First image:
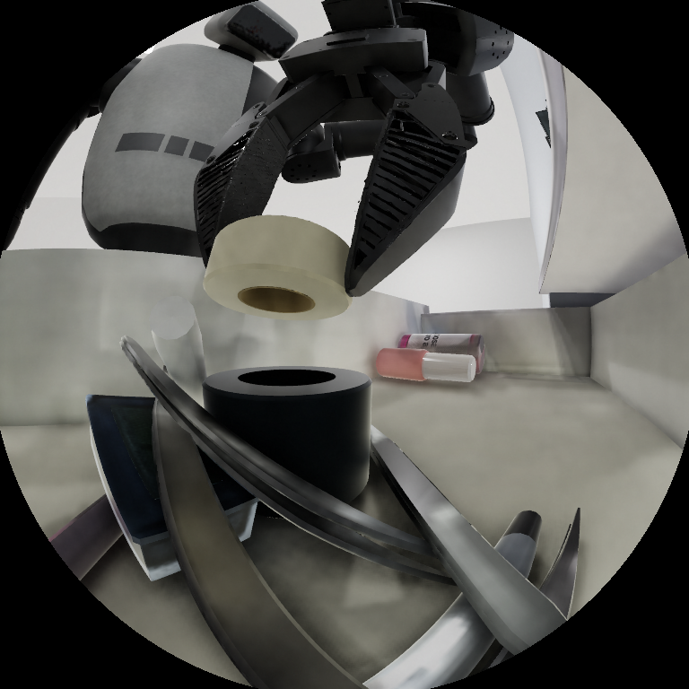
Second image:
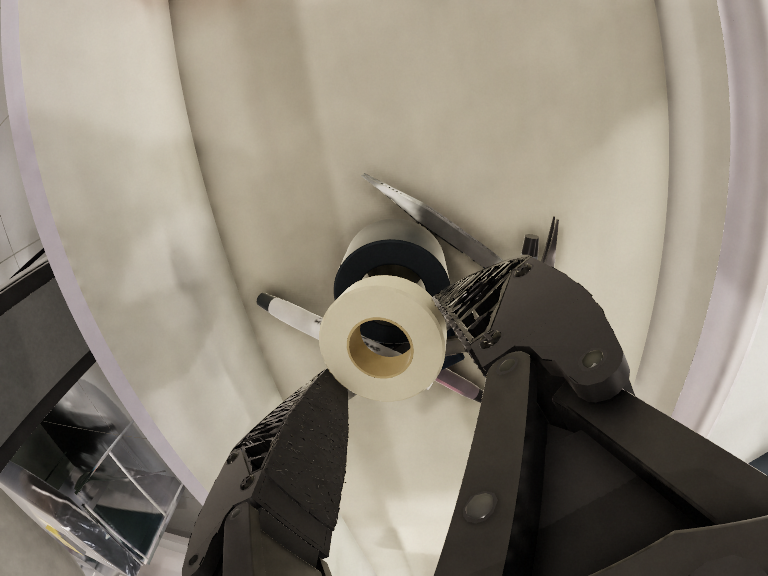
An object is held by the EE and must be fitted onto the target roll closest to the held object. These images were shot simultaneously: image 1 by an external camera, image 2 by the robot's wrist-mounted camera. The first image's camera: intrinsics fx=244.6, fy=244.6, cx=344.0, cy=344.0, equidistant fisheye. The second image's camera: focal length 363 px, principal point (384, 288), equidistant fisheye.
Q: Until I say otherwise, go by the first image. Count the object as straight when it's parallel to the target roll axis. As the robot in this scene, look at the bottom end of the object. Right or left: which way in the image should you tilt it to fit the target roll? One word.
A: right

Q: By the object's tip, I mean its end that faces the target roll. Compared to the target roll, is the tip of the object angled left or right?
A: Left.

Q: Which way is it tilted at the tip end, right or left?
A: left

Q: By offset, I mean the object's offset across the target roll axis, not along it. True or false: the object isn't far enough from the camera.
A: True

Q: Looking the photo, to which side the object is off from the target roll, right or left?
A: Left

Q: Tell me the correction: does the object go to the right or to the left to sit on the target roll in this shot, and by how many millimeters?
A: To the right, 3.3 millimeters

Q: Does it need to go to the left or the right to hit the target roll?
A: right

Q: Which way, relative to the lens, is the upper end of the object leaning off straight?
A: Away from the lens

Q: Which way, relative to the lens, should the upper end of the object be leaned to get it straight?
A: Toward the lens
